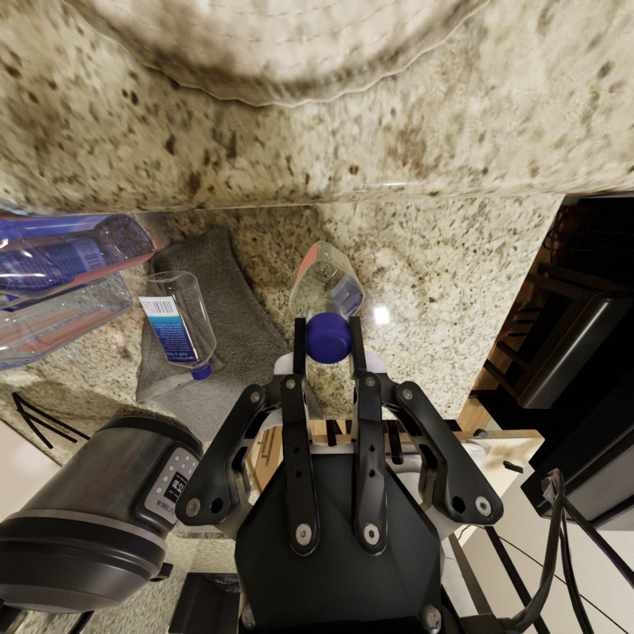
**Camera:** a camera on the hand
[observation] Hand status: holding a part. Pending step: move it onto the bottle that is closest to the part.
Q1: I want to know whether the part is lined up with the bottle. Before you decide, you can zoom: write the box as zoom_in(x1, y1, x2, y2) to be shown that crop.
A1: zoom_in(260, 290, 360, 390)
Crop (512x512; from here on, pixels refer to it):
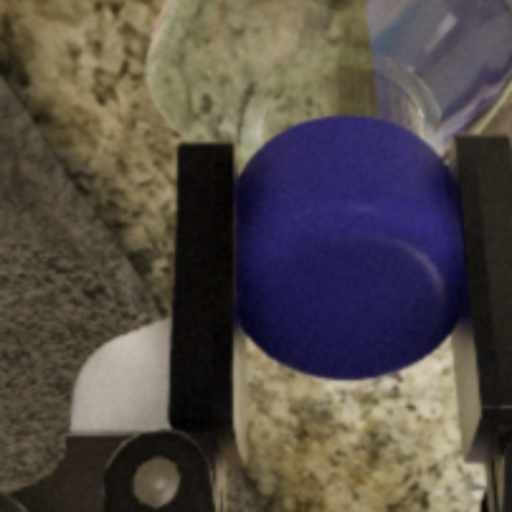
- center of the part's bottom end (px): [344, 210]
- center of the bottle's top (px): [344, 191]
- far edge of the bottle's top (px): [348, 263]
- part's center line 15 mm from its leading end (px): [348, 279]
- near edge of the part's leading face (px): [339, 113]
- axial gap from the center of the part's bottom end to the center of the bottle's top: 5 mm
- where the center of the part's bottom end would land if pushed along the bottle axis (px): [343, 189]
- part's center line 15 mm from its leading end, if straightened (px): [347, 274]
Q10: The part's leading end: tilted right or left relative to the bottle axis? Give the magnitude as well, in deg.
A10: 0°
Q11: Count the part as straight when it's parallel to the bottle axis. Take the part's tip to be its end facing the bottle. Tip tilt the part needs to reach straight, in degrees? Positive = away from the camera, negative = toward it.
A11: +3°
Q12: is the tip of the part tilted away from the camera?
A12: no
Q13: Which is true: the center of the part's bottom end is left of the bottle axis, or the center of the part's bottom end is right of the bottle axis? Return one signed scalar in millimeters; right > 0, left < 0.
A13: 0
